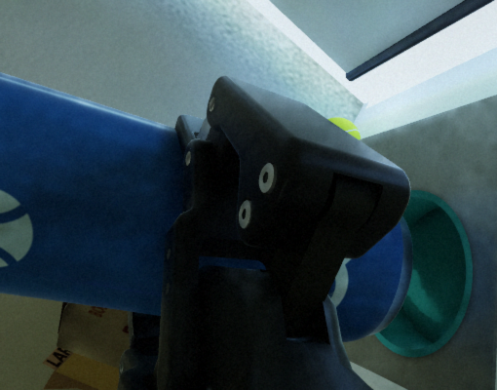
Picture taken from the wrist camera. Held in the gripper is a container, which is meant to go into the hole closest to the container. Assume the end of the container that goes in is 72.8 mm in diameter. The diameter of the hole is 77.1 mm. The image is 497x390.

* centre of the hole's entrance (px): (405, 270)
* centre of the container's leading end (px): (374, 268)
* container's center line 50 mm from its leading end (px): (280, 247)
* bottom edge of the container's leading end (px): (363, 334)
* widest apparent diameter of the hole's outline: 152 px
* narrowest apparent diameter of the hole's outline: 105 px
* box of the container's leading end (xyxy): [341, 207, 415, 335]
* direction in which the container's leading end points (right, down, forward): [0.89, 0.26, 0.37]
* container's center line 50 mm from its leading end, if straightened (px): (282, 259)
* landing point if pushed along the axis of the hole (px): (406, 271)
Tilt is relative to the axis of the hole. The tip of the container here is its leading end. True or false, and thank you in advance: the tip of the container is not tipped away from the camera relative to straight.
True
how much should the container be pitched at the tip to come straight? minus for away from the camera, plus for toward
-5°
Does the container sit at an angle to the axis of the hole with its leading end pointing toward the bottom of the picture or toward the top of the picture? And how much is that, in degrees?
down, 6°
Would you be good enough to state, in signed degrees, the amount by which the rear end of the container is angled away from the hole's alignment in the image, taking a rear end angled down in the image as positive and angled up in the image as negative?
-6°
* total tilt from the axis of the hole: 8°
